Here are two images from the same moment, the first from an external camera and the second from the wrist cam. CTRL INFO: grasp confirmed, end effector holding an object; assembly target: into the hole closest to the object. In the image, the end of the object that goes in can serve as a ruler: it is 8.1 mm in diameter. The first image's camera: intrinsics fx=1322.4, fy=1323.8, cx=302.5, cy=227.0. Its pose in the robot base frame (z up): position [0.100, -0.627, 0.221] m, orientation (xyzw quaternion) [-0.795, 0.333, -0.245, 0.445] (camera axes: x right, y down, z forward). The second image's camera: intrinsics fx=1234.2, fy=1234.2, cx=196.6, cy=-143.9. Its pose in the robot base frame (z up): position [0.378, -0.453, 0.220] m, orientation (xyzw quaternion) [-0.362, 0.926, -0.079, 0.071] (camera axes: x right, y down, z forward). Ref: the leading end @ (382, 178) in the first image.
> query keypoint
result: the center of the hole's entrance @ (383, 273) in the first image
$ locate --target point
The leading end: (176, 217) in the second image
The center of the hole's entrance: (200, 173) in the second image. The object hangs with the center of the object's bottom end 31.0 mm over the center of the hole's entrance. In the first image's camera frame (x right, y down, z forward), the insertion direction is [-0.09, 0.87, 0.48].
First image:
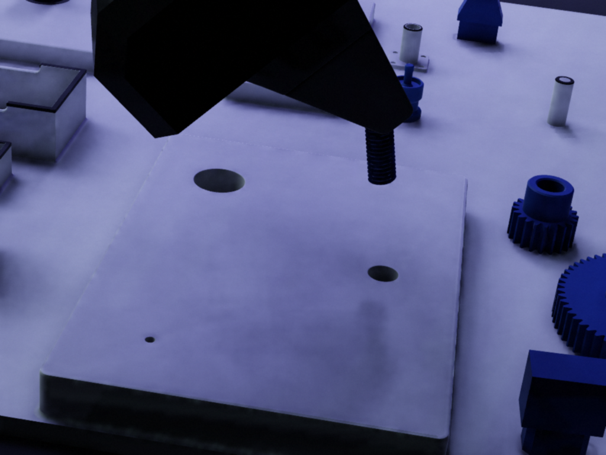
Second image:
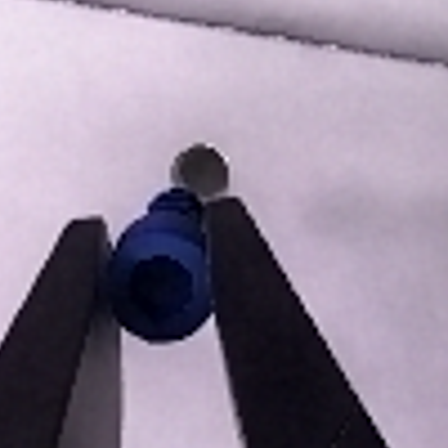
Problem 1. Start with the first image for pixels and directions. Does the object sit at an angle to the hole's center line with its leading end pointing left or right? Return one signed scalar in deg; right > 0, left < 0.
10

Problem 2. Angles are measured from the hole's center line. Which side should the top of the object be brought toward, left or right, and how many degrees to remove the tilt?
Right, 10°

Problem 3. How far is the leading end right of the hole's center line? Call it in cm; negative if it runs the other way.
-0.4

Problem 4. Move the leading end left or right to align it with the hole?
right
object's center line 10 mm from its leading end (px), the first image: (380, 147)
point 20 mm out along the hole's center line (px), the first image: (391, 214)
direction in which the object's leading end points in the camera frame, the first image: [0.08, 0.85, 0.51]
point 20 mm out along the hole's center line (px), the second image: (190, 181)
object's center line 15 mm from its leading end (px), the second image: (168, 251)
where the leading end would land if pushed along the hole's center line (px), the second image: (194, 200)
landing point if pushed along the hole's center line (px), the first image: (369, 270)
